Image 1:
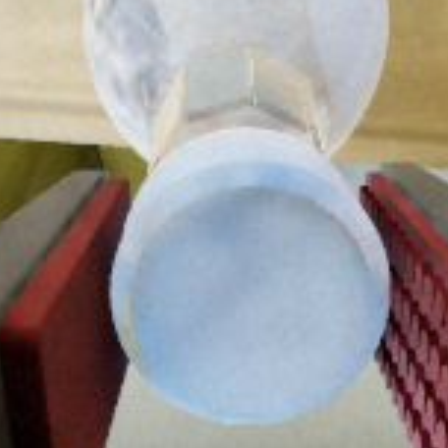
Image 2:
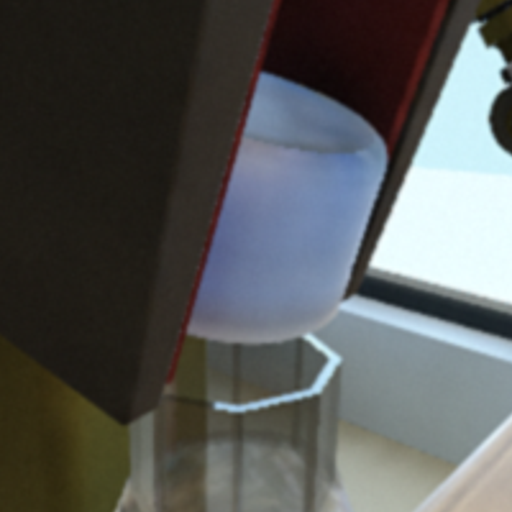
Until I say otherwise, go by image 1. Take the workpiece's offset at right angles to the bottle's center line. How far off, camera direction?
3.3 mm too far from the camera.
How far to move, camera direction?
3.3 mm toward the camera.
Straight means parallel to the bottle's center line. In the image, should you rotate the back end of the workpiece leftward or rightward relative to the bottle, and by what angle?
Leftward, 2°
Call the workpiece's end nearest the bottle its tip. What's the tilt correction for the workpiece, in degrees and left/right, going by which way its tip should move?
2° right
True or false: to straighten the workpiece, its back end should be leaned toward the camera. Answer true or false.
false
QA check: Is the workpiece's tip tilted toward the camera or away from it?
The tip is tilted 17° away from the camera.
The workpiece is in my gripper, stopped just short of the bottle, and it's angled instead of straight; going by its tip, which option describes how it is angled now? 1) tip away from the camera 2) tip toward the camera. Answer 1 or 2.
1
